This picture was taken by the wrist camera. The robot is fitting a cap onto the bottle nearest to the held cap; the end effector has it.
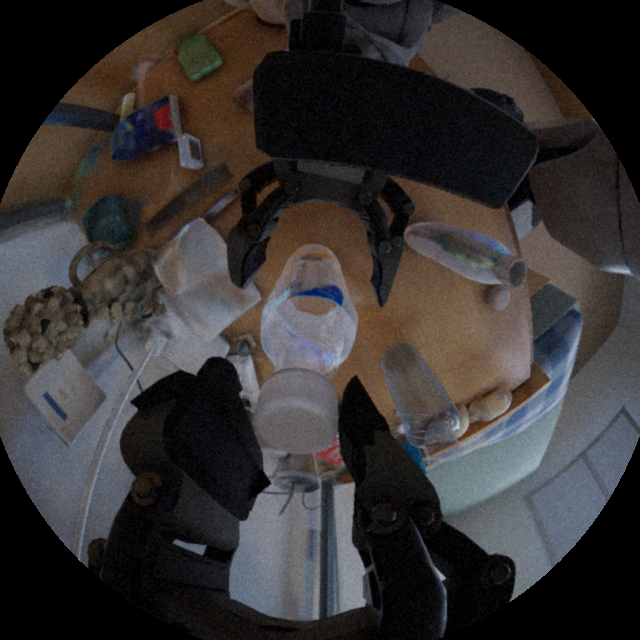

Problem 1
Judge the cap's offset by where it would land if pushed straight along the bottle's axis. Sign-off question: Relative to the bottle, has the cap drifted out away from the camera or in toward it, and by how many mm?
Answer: In toward the camera, 6.1 mm
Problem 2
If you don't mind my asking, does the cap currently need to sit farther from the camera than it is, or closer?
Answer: farther
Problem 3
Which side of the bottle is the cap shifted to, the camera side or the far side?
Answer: The camera side, 6.1 mm.
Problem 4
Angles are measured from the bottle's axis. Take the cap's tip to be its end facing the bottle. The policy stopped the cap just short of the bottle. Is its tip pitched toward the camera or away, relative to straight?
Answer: Its tip is pitched away from the camera.
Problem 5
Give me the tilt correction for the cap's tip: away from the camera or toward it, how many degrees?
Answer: Toward the camera, 4°
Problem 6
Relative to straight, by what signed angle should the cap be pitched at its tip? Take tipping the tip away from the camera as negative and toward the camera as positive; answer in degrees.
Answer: +4°
